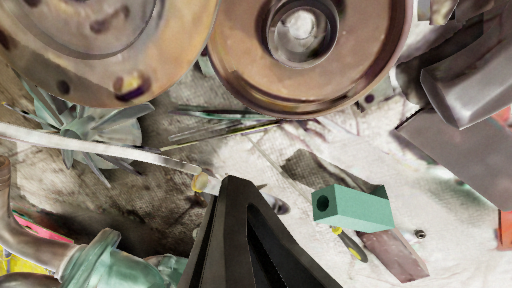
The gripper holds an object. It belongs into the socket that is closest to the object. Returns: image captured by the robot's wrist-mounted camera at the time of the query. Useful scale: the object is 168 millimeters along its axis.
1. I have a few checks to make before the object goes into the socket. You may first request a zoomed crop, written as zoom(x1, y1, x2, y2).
zoom(260, 158, 390, 288)
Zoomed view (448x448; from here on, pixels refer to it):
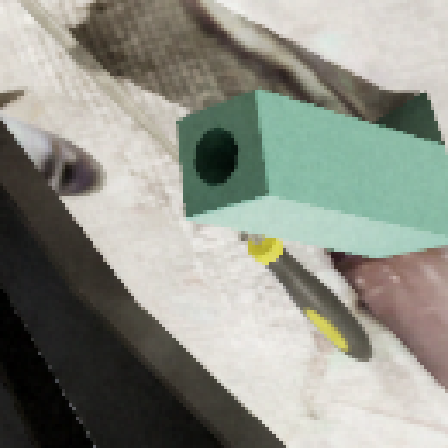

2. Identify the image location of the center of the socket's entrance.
(215, 156)

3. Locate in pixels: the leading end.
(98, 179)

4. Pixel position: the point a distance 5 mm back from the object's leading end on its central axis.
(74, 172)

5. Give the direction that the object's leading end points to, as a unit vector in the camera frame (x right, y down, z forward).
[0.76, 0.34, 0.56]

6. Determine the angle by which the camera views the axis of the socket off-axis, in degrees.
45

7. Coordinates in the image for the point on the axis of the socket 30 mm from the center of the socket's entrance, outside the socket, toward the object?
(85, 124)

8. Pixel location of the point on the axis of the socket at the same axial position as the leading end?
(61, 118)

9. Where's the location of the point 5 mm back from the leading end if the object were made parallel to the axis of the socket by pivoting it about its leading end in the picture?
(72, 174)

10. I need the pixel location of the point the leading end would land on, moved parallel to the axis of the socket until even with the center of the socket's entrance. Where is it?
(259, 214)

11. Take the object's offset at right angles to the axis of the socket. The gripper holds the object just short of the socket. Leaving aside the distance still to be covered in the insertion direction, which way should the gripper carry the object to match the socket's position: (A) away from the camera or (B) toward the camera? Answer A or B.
A

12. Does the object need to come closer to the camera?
No.
